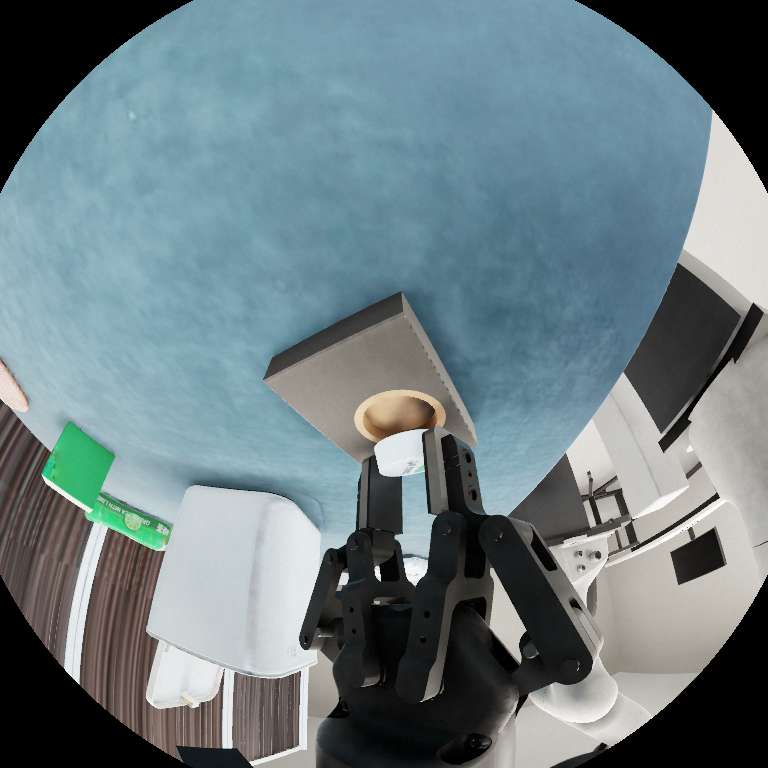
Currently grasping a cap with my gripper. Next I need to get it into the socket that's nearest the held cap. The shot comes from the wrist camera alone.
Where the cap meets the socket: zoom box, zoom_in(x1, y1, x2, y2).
zoom_in(330, 360, 480, 510)
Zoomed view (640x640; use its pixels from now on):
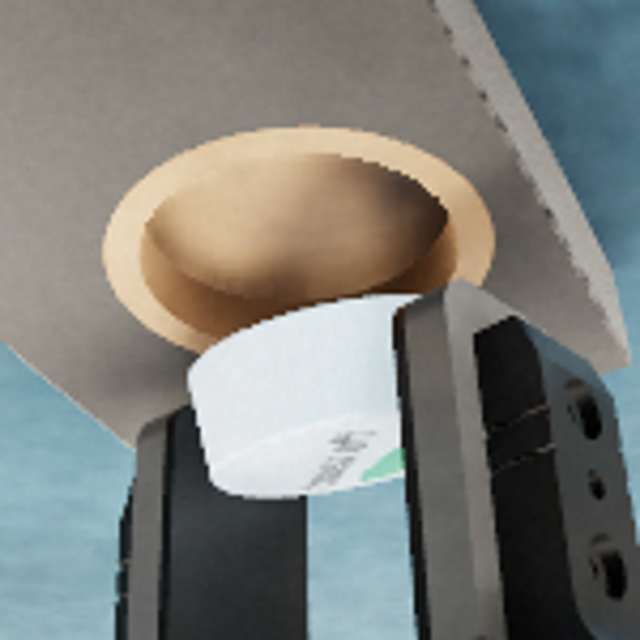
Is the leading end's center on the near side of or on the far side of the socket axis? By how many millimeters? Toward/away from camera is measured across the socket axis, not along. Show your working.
Leading end at (333, 353), socket at (299, 261)
Gap along the axis ≈ 7.0 mm
Pushed straight in, it lands at (330, 303)
Its miss has a component of 43.1 px to the far side
Scale that way ≈ 5.23 px/mm
Offset = 43.1 / 5.23 = 8.2 mm
Final answer: 8.2 mm to the far side
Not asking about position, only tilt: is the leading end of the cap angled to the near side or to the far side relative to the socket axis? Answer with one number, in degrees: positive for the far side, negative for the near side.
-15
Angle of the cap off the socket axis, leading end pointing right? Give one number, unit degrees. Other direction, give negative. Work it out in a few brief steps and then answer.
Leading end at (333, 353)
10 mm back along its center line: (351, 437)
If it were straight, that would be at (337, 430)
The difference has a component of 14.1 px right
At about 9.19 px/mm, that's 14.1 / 9.19 = 1.5 mm
Its rear end leans asin(1.5 / 10) = 9° that way, so its leading end points left
Final answer: -9
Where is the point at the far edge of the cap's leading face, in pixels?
(328, 396)
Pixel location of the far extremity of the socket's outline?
(304, 350)
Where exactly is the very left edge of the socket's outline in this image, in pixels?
(139, 268)
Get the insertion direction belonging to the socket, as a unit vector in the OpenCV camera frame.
[0.00, -0.71, 0.70]
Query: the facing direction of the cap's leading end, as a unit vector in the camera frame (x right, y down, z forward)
[-0.17, -0.85, 0.50]
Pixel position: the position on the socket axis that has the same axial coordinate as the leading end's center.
(301, 313)
